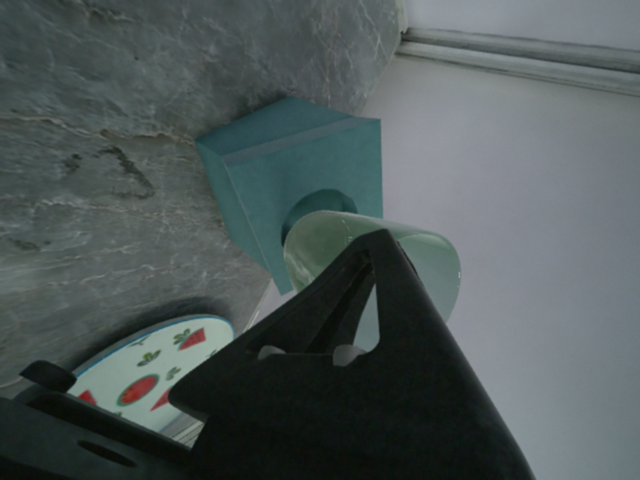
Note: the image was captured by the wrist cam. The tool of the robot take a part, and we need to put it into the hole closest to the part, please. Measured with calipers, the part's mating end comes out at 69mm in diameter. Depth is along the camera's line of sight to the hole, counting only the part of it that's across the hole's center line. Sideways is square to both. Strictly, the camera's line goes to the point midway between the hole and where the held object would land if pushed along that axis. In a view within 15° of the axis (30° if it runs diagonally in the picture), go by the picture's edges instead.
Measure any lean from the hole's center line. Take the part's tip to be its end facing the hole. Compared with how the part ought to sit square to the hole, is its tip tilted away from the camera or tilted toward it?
Away from the camera
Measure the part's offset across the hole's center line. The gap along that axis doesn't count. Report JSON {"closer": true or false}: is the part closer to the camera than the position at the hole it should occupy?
{"closer": false}
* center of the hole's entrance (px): x=322, y=230
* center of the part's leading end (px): x=318, y=246
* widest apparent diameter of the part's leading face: 74 px
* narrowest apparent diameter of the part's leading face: 61 px
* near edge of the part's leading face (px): x=294, y=222
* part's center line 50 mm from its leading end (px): x=352, y=274
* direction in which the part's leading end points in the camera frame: [-0.42, -0.33, 0.84]
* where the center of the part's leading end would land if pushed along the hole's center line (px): x=315, y=242
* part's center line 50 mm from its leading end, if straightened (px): x=352, y=283
